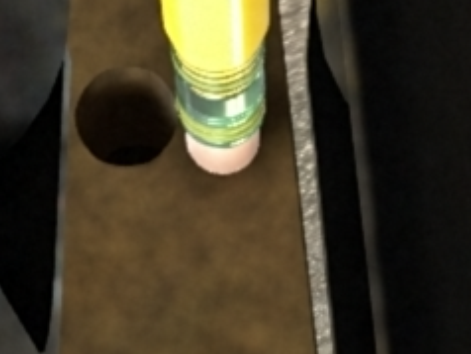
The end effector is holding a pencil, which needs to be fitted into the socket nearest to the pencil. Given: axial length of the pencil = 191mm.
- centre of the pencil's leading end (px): x=223, y=142
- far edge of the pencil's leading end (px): x=219, y=108
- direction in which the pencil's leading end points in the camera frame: [0.03, 0.52, 0.85]
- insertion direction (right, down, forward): [0.02, 0.45, 0.89]
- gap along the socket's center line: 0.0015 m
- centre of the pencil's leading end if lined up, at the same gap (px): x=125, y=110
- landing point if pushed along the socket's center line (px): x=223, y=147

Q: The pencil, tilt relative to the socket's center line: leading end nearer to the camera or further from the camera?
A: nearer

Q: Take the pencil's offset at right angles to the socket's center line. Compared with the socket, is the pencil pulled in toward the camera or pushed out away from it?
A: Pulled in

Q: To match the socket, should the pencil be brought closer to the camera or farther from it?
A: Farther
